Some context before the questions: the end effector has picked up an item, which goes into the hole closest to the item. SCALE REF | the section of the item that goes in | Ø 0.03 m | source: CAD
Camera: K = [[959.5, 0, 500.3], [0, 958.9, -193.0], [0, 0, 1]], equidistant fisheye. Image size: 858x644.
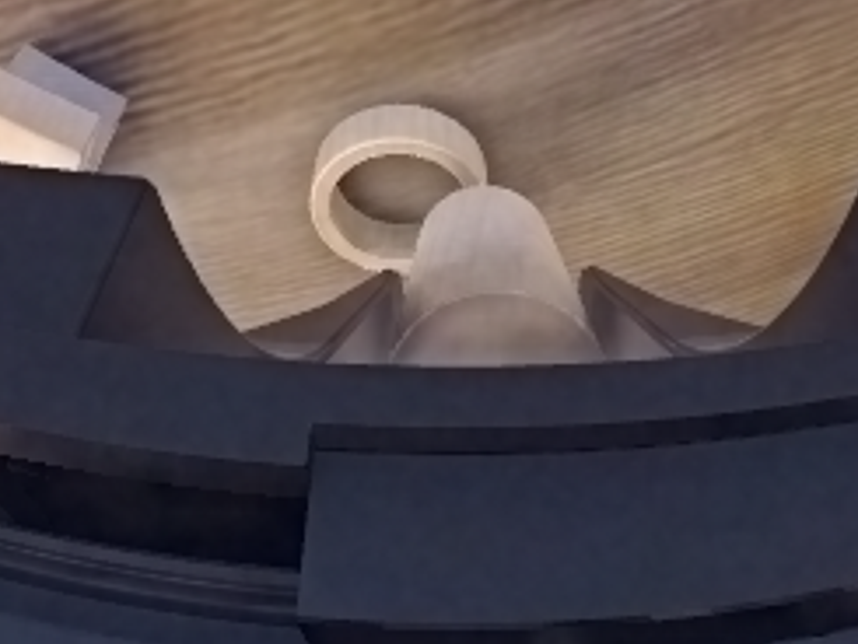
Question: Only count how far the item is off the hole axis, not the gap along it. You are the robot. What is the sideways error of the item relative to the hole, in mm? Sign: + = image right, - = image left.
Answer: +19.2 mm

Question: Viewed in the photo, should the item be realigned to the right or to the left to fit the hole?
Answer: Left

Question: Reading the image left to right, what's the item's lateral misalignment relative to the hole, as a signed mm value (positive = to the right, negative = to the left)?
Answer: +19.2 mm

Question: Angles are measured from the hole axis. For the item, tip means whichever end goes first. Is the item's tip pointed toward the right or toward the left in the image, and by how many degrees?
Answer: Toward the right, 2°

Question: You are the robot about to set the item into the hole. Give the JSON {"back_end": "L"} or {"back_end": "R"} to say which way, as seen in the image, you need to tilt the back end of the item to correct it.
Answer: {"back_end": "R"}

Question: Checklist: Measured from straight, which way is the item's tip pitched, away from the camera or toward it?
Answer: The tip is pitched 28° away from the camera.

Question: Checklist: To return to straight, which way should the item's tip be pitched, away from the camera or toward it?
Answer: The tip should be pitched 28° toward the camera.

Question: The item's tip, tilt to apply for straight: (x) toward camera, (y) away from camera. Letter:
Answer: x
